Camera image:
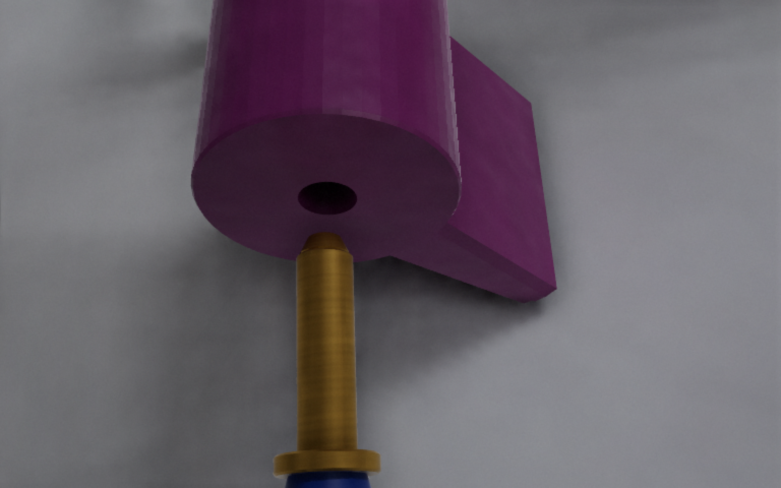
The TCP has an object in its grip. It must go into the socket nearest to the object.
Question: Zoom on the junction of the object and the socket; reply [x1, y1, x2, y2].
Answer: [60, 70, 410, 420]
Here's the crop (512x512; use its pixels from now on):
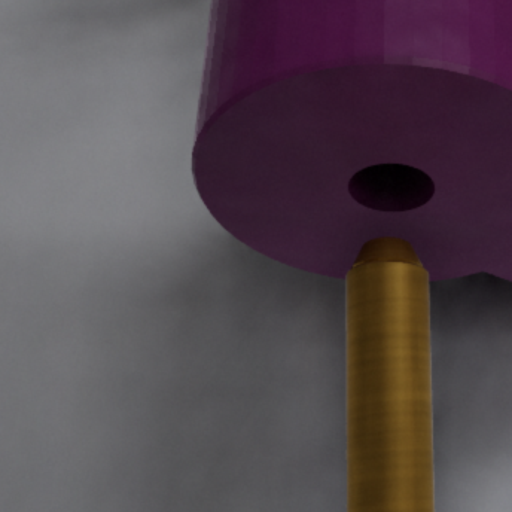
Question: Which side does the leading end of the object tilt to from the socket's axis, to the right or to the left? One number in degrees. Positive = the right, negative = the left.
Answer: -2
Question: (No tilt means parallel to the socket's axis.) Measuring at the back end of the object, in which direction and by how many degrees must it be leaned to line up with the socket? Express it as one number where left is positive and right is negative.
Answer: +2°
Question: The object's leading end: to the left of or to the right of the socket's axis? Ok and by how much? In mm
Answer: 0 mm
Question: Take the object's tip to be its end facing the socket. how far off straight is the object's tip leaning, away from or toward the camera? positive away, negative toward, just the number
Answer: -11°
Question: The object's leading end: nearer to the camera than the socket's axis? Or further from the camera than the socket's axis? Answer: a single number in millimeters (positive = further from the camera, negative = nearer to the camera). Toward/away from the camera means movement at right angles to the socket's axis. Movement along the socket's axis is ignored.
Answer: 0
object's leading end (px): (387, 243)
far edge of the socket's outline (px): (391, 211)
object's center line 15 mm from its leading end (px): (389, 394)
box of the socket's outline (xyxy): [348, 163, 434, 211]
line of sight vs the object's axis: 70°
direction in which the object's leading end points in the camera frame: [-0.04, -0.94, 0.34]
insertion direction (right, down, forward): [-0.02, -0.86, 0.51]
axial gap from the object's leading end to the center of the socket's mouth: 6 mm
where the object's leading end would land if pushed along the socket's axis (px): (388, 189)
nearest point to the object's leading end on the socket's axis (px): (390, 243)
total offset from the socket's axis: 0 mm
